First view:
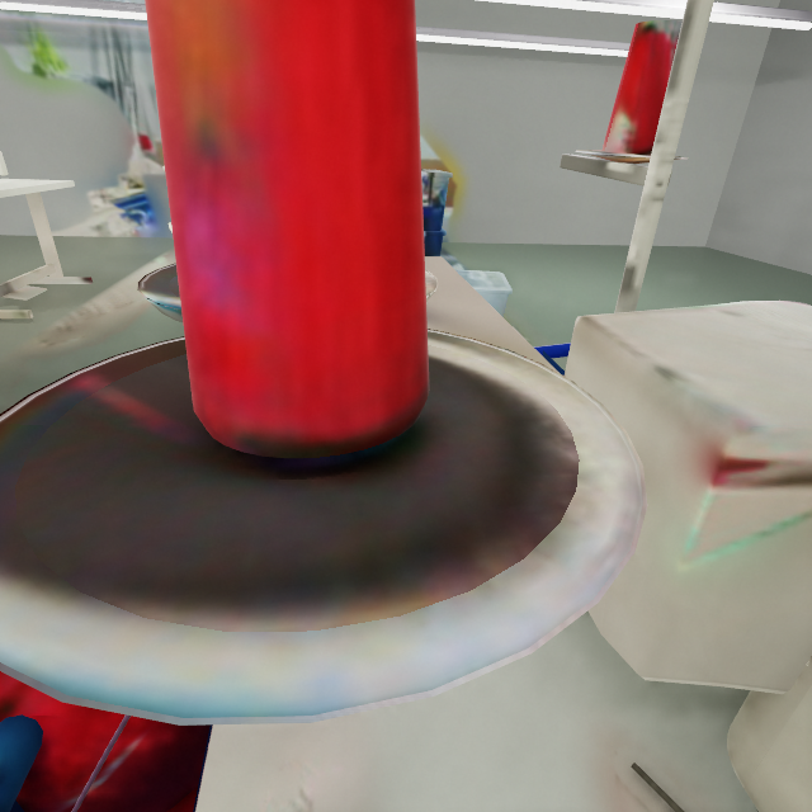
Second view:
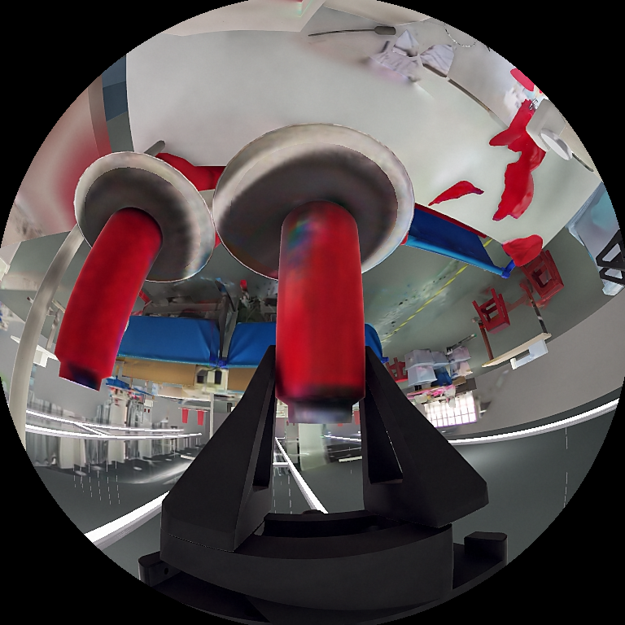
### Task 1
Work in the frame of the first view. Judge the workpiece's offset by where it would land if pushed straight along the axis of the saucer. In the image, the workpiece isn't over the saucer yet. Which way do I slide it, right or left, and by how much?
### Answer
Right, 0.8 mm

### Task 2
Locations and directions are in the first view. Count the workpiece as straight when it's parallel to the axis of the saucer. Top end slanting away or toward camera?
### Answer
away

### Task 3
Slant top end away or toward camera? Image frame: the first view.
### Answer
toward

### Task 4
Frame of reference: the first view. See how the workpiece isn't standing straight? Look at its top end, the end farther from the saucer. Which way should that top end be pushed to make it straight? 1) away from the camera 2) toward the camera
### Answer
2

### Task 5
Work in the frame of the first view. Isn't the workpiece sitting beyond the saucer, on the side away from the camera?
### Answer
No

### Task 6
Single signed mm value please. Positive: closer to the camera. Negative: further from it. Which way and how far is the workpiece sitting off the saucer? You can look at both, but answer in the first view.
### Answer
2.7

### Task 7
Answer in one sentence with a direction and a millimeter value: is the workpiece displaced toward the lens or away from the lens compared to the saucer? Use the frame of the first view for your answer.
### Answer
It is displaced 2.7 mm toward the lens.
